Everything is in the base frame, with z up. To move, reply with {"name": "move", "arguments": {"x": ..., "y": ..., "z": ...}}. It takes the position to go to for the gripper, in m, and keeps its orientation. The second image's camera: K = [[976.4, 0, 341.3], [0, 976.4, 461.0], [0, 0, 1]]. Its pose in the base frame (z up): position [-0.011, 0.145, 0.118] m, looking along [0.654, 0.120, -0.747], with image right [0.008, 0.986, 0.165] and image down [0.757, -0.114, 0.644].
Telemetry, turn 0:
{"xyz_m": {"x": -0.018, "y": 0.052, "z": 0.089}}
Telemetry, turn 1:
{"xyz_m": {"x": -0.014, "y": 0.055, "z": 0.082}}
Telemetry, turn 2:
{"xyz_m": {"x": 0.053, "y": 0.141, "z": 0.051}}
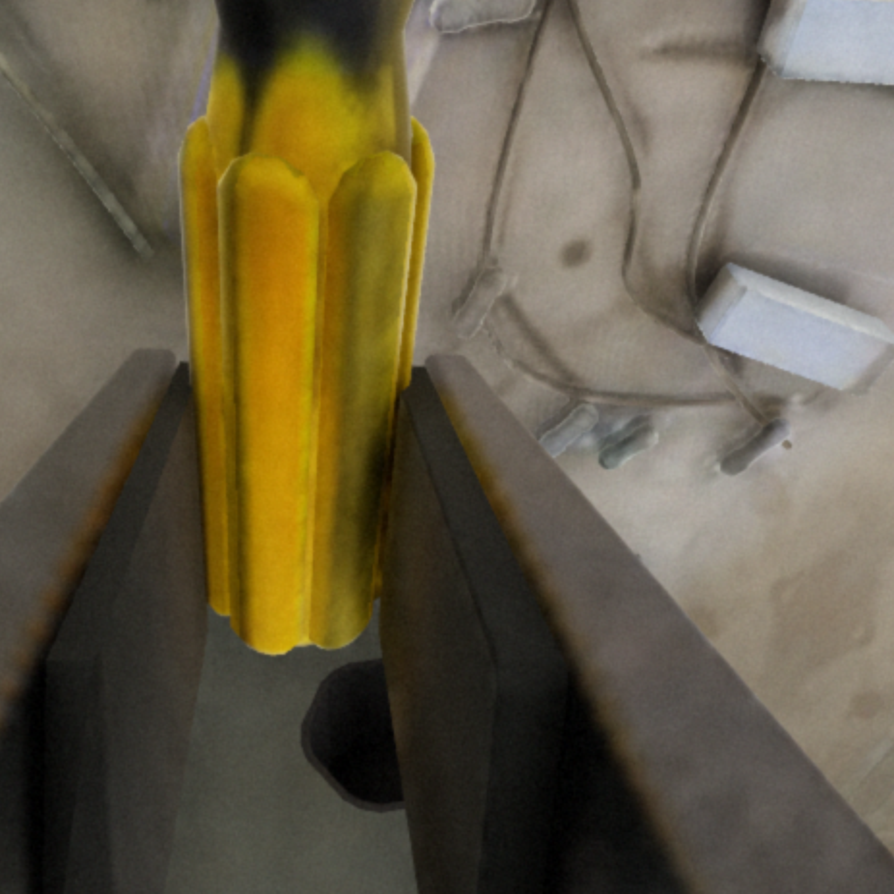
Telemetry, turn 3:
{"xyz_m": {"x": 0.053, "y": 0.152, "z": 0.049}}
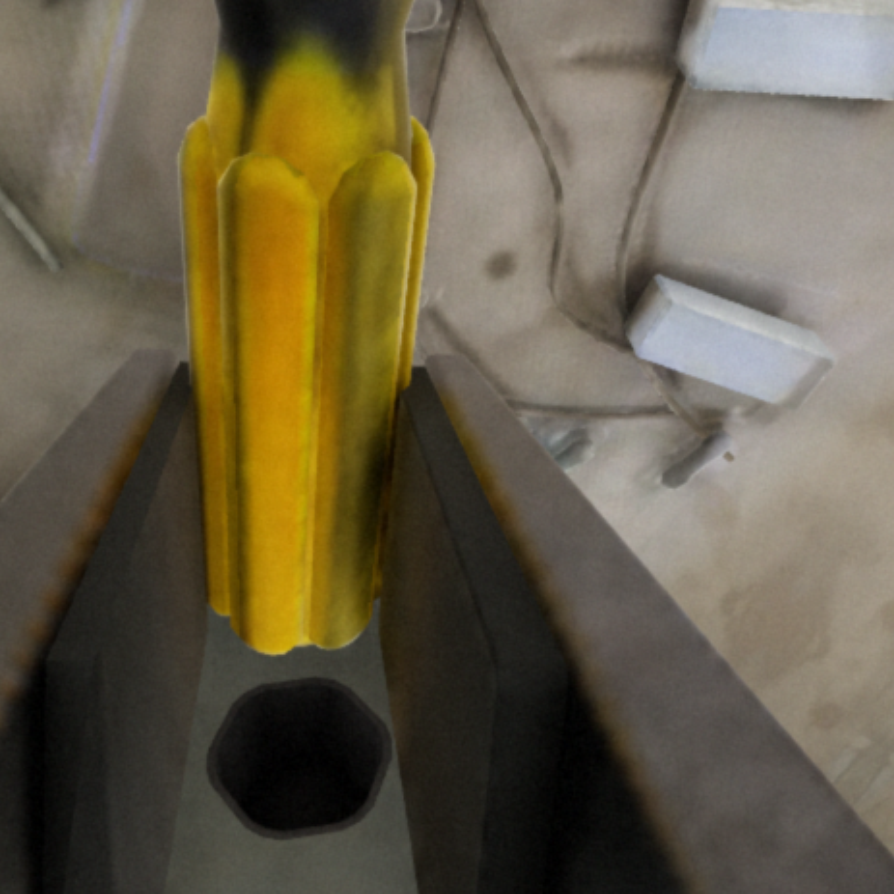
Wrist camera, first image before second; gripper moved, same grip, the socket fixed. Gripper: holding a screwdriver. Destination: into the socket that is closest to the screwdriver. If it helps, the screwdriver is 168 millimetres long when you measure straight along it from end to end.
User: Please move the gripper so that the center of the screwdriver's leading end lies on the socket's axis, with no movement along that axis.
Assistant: {"name": "move", "arguments": {"x": 0.053, "y": 0.152, "z": 0.049}}
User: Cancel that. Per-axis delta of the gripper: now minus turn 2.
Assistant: {"x": 0.000, "y": 0.011, "z": -0.002}
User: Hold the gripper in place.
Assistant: {"name": "move", "arguments": {"x": 0.053, "y": 0.152, "z": 0.049}}
